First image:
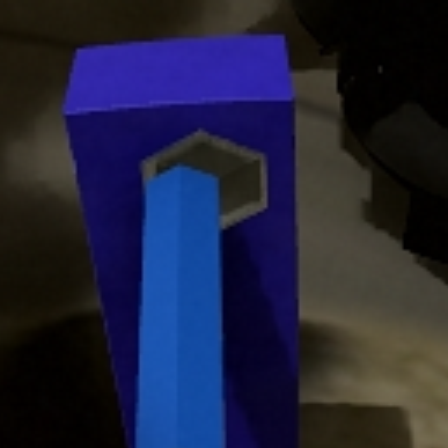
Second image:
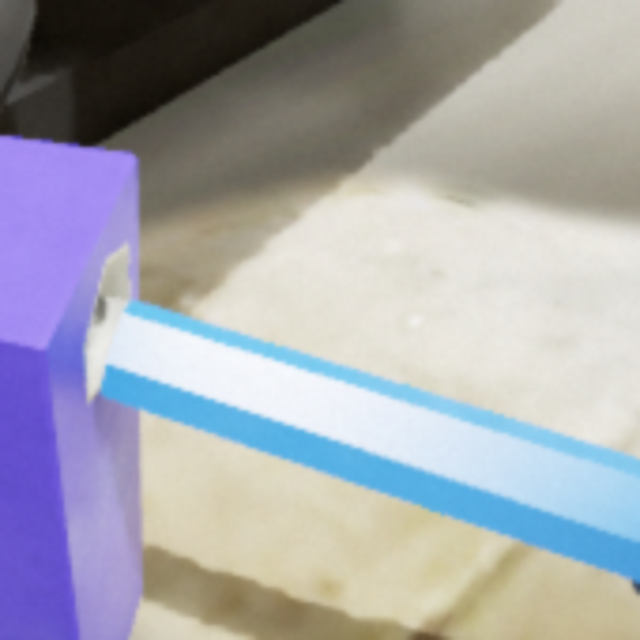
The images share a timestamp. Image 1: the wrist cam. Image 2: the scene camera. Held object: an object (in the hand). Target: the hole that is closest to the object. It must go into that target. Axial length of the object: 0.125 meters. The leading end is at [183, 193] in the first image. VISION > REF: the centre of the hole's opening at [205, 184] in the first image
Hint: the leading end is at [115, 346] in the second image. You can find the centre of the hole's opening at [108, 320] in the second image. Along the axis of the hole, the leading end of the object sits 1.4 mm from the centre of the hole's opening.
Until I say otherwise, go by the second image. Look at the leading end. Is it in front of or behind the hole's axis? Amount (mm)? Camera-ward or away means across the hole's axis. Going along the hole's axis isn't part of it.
In front, 1 mm
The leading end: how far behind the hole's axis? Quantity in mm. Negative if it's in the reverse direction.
-1
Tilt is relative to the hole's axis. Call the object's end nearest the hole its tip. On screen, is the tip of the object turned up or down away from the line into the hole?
up
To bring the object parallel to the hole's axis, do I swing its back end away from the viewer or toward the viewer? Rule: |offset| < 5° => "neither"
Toward
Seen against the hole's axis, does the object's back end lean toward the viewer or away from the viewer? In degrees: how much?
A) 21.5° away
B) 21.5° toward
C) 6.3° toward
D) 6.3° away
D
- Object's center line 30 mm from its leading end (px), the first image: [182, 372]
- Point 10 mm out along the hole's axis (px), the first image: [205, 226]
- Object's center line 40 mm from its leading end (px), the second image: [595, 504]
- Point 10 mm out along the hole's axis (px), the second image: [215, 343]
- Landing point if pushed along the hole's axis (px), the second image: [100, 343]
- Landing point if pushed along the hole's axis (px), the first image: [183, 188]
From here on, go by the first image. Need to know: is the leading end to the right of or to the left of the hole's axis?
Left
